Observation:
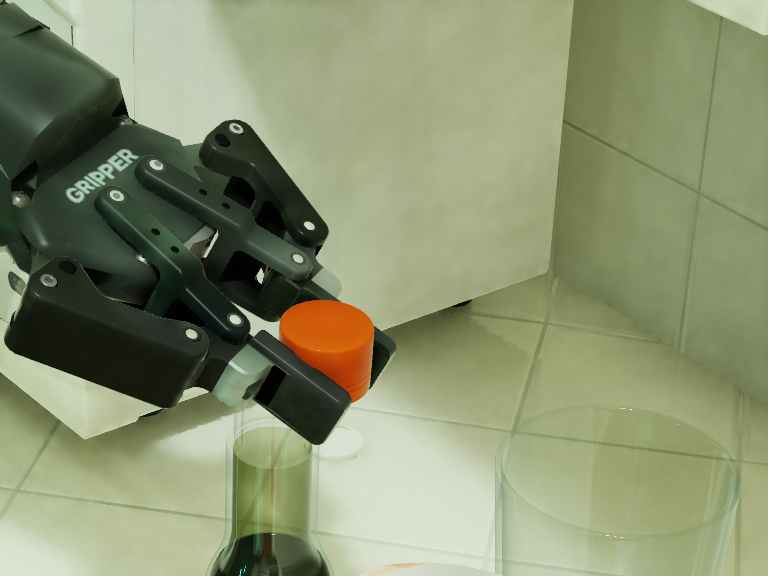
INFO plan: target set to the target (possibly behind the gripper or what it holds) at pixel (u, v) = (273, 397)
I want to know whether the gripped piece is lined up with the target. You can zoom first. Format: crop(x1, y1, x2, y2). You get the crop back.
crop(210, 250, 470, 510)
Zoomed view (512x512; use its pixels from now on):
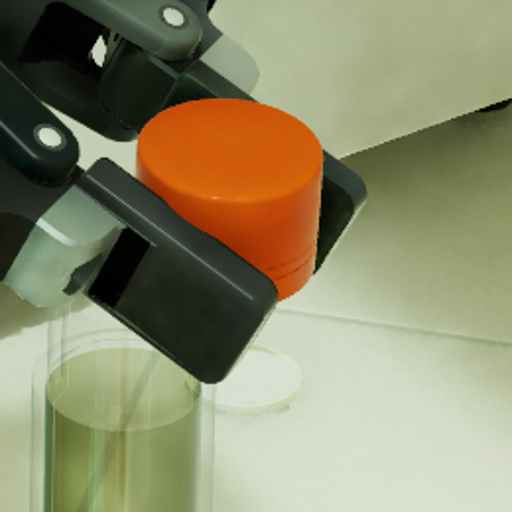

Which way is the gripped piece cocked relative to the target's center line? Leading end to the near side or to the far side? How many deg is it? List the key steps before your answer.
Leading end at (221, 257)
20 mm back along its center line: (229, 159)
If it were straight, that would be at (225, 154)
The difference has a component of 4.5 px to the near side
At about 2.91 px/mm, that's 4.5 / 2.91 = 1.5 mm
Its back end leans asin(1.5 / 20) = 4° that way, so its leading end points to the far side
Answer: Far side, 4 degrees

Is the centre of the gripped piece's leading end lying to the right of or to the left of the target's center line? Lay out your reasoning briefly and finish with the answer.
Leading end at (221, 257), target at (125, 291)
Gap along the axis ≈ 6.0 mm
Pushed straight on, it lands at (220, 288)
Its miss has a component of 95.1 px right
Scale that way ≈ 5.9 px/mm
Offset = 95.1 / 5.9 = 16.1 mm
Answer: Right

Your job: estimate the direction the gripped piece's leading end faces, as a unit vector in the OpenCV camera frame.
[-0.08, 0.84, 0.53]

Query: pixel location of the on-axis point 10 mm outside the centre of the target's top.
(126, 240)
